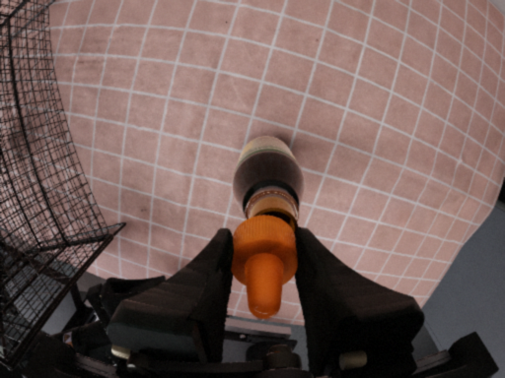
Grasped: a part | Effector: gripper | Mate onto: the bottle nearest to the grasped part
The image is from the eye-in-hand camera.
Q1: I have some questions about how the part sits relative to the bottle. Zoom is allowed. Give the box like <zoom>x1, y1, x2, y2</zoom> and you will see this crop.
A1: <zoom>130, 170, 320, 360</zoom>
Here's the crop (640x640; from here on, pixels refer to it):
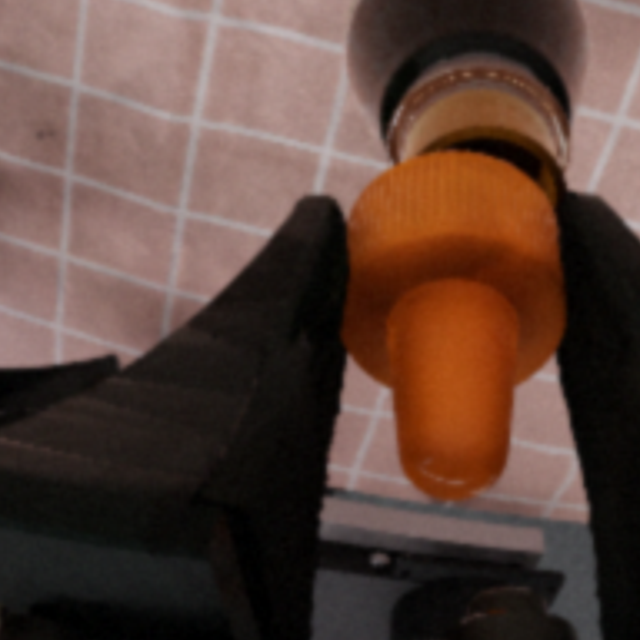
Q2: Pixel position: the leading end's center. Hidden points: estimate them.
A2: x=451, y=241
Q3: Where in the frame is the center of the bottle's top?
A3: x=483, y=203
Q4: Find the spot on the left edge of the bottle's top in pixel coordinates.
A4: x=397, y=207
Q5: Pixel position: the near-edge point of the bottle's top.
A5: x=479, y=125
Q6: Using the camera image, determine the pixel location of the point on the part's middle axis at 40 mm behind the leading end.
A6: x=457, y=447
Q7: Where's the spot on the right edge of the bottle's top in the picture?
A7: x=568, y=197
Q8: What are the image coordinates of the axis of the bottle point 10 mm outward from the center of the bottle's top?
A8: x=486, y=238
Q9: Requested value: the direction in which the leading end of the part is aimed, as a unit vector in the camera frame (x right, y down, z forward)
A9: [0.02, -0.38, 0.92]
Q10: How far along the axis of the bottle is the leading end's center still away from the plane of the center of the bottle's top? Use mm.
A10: 3 mm
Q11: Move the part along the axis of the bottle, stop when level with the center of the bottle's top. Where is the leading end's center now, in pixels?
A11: x=451, y=229
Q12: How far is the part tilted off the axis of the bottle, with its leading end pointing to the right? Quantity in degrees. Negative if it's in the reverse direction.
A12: 0
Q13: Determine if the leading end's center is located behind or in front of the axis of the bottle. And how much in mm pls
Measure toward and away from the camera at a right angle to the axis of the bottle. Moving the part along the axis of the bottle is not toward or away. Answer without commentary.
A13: Behind, 4 mm
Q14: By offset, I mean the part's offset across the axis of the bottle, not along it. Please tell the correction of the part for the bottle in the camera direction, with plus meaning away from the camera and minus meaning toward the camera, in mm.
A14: -4 mm
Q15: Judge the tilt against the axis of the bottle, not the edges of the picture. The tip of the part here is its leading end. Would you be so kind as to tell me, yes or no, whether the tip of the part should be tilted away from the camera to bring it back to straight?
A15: Yes
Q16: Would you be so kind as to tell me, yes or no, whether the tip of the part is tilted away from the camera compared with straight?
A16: No
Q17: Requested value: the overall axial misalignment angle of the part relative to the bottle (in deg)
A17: 3°
